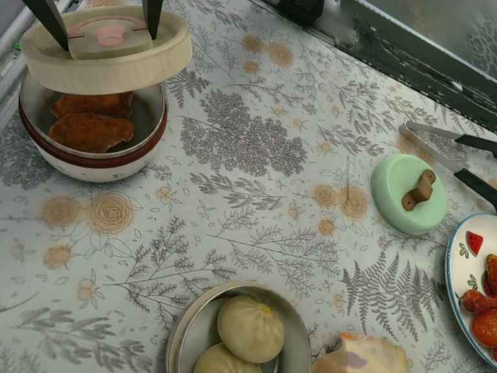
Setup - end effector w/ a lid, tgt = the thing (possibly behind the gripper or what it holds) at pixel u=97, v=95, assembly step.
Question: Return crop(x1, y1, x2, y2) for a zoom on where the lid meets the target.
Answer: crop(0, 0, 290, 290)
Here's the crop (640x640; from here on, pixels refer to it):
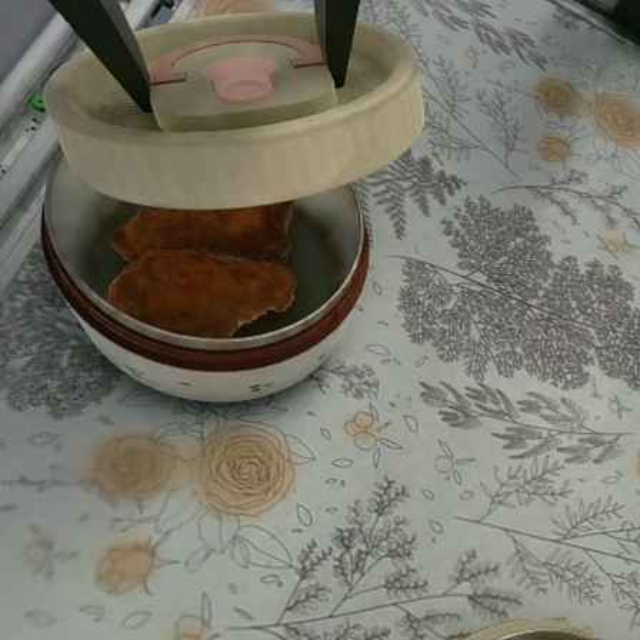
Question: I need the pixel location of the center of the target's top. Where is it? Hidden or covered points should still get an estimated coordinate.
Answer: [216, 209]
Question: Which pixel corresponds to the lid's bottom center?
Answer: [254, 125]
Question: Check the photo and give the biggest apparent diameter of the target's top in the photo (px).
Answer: 324 px
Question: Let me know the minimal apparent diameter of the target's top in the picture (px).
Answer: 250 px
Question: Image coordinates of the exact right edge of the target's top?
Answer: [364, 221]
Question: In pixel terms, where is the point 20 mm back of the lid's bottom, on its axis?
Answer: [238, 65]
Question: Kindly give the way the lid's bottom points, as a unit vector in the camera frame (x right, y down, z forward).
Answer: [-0.01, 0.72, 0.70]
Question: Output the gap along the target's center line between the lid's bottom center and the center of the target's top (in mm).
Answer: 33 mm
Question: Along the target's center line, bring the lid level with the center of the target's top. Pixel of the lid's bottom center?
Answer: [254, 181]
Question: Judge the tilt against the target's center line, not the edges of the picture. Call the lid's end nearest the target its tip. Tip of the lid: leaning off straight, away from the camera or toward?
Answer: Toward
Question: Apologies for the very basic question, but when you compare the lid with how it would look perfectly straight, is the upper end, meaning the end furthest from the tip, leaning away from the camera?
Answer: Yes
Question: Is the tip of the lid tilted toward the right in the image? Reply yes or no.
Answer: yes
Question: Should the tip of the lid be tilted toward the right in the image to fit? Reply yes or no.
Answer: no
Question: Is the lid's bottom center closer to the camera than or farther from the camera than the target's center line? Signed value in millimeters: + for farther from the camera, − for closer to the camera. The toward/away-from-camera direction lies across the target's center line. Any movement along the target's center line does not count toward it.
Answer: 14
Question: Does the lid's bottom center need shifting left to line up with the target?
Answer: Yes
